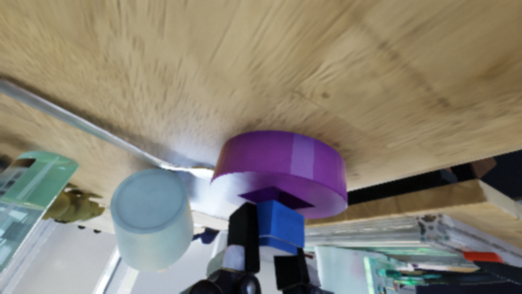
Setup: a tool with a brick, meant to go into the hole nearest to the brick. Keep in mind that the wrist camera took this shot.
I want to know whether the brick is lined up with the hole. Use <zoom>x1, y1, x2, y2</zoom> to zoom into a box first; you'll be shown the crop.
<zoom>190, 120, 350, 280</zoom>
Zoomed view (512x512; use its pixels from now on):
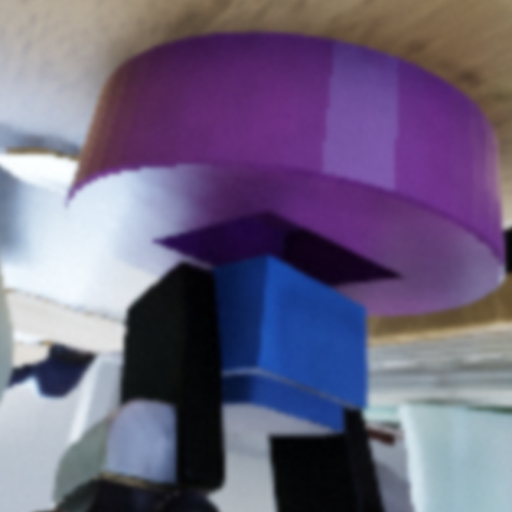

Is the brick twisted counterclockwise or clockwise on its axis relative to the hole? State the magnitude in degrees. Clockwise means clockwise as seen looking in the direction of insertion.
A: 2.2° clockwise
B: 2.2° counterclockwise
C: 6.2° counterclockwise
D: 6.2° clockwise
D

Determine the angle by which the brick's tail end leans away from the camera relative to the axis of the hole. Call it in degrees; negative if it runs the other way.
-4.6

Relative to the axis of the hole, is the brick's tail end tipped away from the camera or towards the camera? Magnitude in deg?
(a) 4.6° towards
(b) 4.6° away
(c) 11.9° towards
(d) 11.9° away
a

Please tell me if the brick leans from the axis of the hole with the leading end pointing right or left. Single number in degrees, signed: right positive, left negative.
-3.2

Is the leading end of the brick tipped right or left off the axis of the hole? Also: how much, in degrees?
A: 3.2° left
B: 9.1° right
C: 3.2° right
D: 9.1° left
A

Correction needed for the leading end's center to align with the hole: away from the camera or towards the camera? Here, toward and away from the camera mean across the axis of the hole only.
towards

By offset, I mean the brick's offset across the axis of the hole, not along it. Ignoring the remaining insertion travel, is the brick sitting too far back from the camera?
Yes.

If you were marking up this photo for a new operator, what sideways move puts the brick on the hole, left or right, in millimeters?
Right, 1.8 mm

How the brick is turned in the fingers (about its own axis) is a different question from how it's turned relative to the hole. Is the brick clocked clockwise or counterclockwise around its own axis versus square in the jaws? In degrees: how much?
clockwise, 8.7°
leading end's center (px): (260, 294)
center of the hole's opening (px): (273, 258)
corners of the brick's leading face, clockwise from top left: (153, 281), (268, 253), (368, 307), (253, 324)
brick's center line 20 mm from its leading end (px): (251, 399)
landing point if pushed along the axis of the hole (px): (262, 273)
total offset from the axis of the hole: 12.1 mm
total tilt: 5.6°
